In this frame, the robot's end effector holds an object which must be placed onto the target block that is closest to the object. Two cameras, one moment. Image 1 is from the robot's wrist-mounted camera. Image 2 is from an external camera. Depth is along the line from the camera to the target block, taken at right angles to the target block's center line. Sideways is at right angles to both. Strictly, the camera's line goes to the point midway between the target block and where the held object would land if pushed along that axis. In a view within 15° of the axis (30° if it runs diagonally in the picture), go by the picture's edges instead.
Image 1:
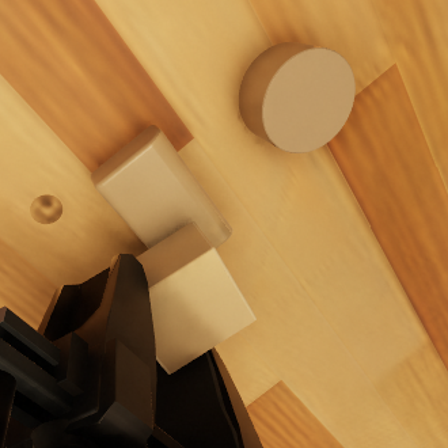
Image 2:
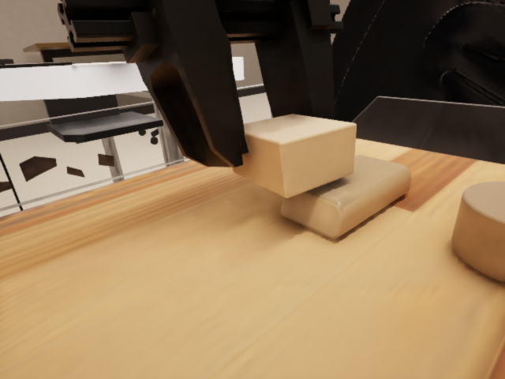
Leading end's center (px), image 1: (171, 281)
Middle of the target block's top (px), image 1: (169, 214)
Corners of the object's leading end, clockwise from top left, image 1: (104, 277), (193, 219), (232, 285), (151, 336)
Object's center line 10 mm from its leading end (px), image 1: (182, 301)
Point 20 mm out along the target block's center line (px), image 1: (195, 248)
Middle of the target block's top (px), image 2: (350, 173)
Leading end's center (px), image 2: (290, 173)
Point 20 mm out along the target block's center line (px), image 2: (355, 114)
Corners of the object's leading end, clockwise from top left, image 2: (232, 172), (293, 155), (354, 174), (286, 199)
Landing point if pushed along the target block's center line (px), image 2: (290, 179)
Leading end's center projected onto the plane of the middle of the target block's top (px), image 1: (169, 277)
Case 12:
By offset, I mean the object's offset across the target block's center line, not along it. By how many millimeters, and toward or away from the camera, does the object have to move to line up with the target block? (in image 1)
18 mm toward the camera.
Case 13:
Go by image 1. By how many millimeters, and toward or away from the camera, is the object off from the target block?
18 mm away from the camera.
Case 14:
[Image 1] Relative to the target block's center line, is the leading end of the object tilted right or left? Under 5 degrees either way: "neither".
neither
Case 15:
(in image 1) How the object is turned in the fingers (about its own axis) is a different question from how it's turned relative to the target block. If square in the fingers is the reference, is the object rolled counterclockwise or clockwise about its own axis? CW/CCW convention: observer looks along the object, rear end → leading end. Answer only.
Clockwise
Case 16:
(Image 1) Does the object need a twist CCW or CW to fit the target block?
It needs a 6° twist CCW.
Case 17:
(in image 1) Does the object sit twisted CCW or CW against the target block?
It sits twisted 6° CW.
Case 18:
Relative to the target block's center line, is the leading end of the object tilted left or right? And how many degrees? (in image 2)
Right, 1 degree
